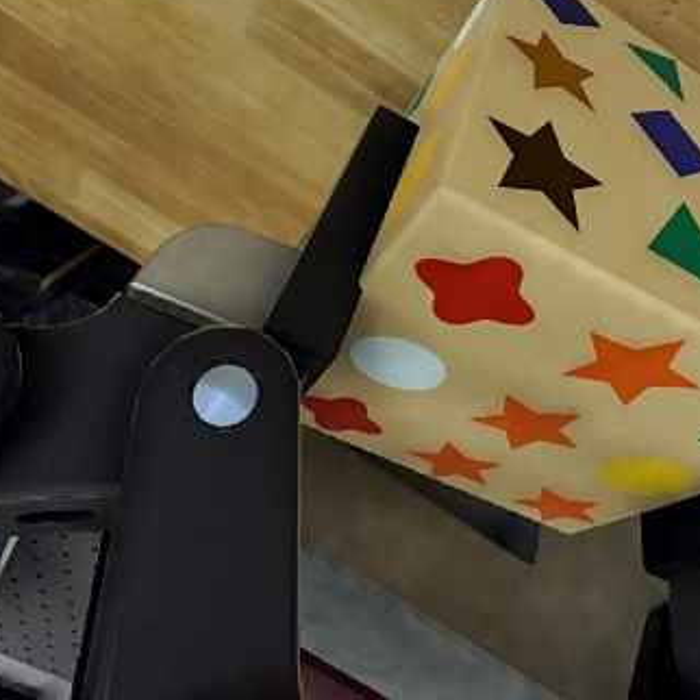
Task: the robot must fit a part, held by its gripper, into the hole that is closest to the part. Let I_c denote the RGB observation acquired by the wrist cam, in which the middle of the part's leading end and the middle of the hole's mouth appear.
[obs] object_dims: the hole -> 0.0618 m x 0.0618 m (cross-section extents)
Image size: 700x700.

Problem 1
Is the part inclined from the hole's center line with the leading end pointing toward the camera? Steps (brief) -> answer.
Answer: If it were straight, the part would be seen about 51° from end-on
It's seen about 39° from end-on
Its back end leans 51 - 39 = 12° toward the camera, so its leading end points away from the camera
Answer: no

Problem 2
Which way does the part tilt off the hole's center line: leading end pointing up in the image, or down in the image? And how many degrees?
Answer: up, 3°

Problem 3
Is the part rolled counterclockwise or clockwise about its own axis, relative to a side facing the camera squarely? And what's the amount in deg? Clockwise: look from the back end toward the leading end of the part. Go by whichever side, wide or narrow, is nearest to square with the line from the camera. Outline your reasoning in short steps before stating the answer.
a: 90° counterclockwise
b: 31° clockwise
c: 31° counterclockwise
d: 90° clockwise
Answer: Across its leading end, its midline runs from [327, 263] to [573, 383]
Square to the camera, that would run from [370, 217] to [553, 446]
So it's rolled about 31° counterclockwise
Answer: c

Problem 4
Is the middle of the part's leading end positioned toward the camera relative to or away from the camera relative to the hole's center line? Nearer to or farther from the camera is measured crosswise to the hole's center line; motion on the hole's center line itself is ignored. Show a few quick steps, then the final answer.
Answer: Leading end at [457, 326], hole at [443, 359]
Gap along the axis ≈ 19.0 mm
Pushed straight in, it lands at [407, 376]
Its miss has a component of 38.2 px toward the camera
Scale that way ≈ 3.29 px/mm
Offset = 38.2 / 3.29 = 11.6 mm
Answer: toward

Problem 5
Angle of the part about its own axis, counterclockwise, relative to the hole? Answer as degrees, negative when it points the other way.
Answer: 9

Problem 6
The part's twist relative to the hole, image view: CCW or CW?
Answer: CCW
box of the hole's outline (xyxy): [258, 214, 555, 570]
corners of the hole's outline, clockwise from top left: [378, 214], [555, 341], [537, 570], [258, 390]
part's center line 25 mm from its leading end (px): [530, 264]
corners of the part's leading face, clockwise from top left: [373, 165], [577, 276], [568, 537], [257, 410]
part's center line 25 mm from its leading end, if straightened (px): [537, 247]
